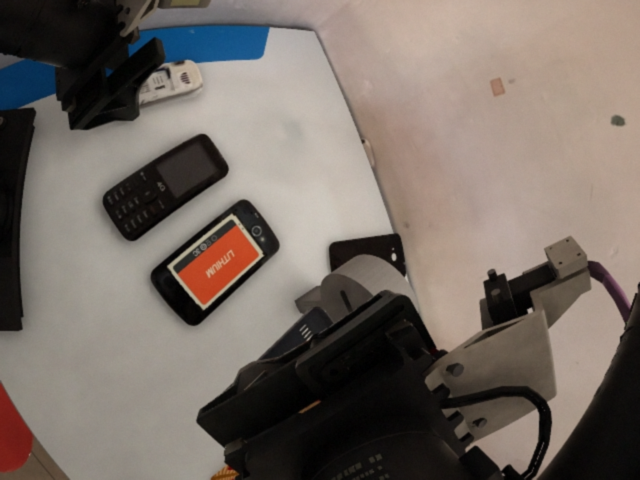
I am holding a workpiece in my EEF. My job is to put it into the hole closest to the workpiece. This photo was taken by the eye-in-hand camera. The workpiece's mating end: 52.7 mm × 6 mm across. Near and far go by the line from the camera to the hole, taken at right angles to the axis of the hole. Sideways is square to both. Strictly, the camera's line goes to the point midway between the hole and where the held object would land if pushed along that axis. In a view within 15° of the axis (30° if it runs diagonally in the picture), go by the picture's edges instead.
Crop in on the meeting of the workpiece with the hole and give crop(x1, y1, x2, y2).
crop(280, 250, 400, 370)
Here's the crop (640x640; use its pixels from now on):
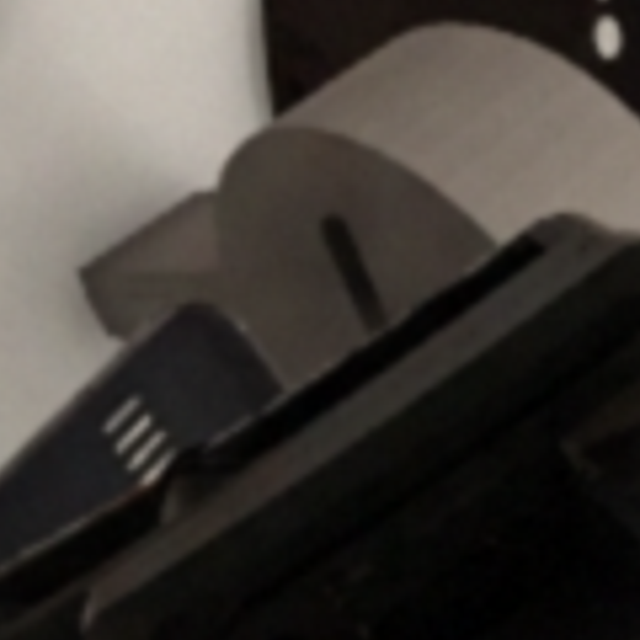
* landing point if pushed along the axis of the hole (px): (369,340)
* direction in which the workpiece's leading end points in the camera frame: [0.59, -0.48, 0.65]
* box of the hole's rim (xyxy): [321, 215, 464, 492]
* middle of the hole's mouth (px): (392,360)
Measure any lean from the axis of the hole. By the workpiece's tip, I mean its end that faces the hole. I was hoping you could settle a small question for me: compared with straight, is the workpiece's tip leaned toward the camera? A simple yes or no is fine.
No
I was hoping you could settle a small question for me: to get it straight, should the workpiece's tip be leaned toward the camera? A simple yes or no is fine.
Yes
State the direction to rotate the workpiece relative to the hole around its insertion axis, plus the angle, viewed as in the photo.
clockwise, 5°
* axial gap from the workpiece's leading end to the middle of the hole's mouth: 18.0 mm
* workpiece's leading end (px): (289,403)
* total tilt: 11 degrees
